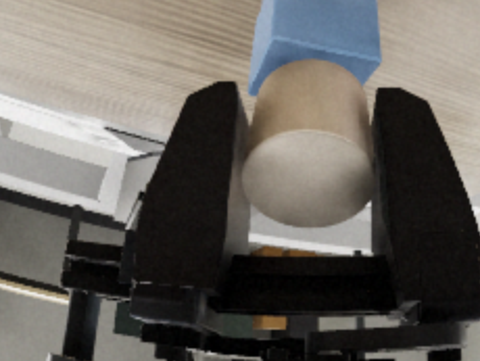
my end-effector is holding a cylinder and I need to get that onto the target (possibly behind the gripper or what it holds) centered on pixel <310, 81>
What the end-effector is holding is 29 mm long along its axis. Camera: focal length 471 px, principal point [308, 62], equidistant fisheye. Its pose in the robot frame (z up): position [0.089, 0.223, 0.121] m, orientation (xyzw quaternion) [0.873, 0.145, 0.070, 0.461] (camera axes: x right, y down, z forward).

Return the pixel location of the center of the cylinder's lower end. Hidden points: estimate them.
[311, 106]
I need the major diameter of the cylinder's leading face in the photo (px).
110 px
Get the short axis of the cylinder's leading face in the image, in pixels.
91 px
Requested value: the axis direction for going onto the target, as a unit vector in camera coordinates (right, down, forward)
[0.01, -0.82, 0.57]
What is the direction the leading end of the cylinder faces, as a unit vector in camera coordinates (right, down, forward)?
[0.03, -0.49, 0.87]
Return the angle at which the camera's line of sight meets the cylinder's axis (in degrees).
34°
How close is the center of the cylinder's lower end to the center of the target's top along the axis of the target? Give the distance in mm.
7.6 mm
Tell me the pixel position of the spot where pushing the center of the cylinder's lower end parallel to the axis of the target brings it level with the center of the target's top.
[312, 81]
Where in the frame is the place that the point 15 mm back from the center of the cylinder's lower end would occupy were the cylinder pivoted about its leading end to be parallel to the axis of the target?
[311, 160]
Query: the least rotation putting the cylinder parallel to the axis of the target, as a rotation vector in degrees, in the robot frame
[25, 10, 0]
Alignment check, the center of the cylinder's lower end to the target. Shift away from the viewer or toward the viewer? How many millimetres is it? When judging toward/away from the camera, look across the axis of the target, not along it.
Toward, 0.1 mm
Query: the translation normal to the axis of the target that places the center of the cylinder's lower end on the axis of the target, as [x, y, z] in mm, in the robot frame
[-0.3, 0.0, 0.0]
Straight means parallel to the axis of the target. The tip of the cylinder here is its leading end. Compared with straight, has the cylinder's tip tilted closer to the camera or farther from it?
Farther from the camera.
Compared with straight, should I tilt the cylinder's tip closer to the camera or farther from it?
Closer to the camera.
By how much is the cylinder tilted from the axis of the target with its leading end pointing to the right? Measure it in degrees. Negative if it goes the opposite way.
1
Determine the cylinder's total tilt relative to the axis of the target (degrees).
26°
